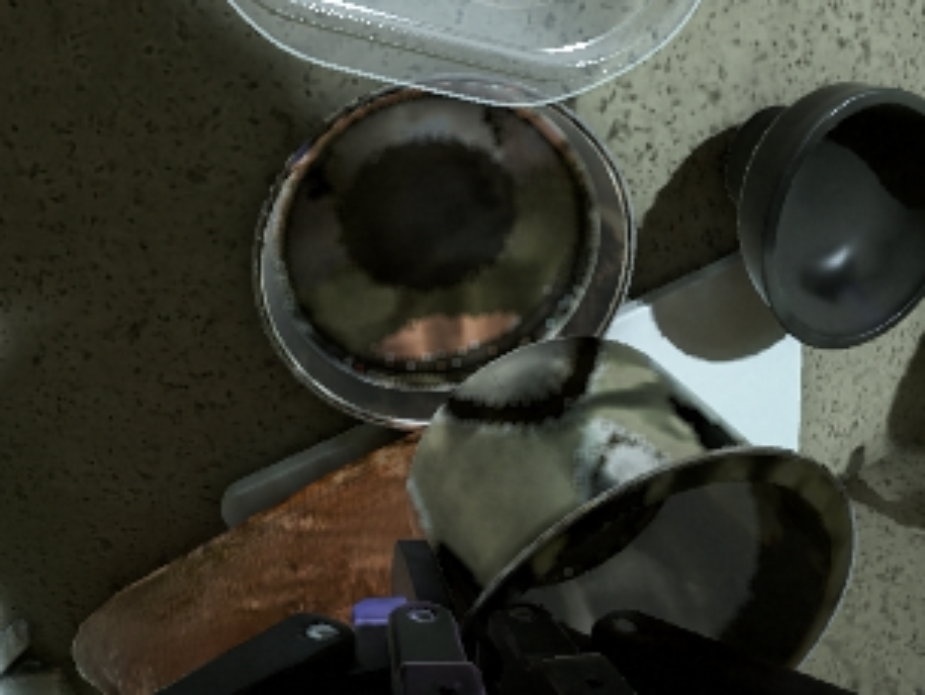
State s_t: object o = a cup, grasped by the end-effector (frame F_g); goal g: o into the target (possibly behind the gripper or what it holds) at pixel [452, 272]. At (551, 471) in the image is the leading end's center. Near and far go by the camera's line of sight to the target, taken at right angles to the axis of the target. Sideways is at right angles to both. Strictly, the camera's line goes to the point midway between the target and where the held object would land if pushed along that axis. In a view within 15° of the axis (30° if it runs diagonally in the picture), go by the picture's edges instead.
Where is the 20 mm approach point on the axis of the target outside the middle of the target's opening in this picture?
(466, 299)
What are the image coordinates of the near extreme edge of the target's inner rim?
(363, 106)
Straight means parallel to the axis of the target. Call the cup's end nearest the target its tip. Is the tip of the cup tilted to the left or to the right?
The tip is tilted to the left.
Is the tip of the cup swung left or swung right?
It's swung left.
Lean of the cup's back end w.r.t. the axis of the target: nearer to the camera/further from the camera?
Nearer
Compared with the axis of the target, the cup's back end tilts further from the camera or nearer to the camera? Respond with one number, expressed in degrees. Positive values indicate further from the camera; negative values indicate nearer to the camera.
-7
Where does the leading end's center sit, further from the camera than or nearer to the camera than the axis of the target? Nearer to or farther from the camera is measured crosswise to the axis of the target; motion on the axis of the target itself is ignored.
Further
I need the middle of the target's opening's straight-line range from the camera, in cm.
24.9 cm
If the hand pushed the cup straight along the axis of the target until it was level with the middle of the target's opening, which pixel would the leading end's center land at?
(493, 346)
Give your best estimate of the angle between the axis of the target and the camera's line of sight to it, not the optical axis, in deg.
29 degrees
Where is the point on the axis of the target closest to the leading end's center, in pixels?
(509, 388)
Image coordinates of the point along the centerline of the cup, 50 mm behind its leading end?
(620, 583)
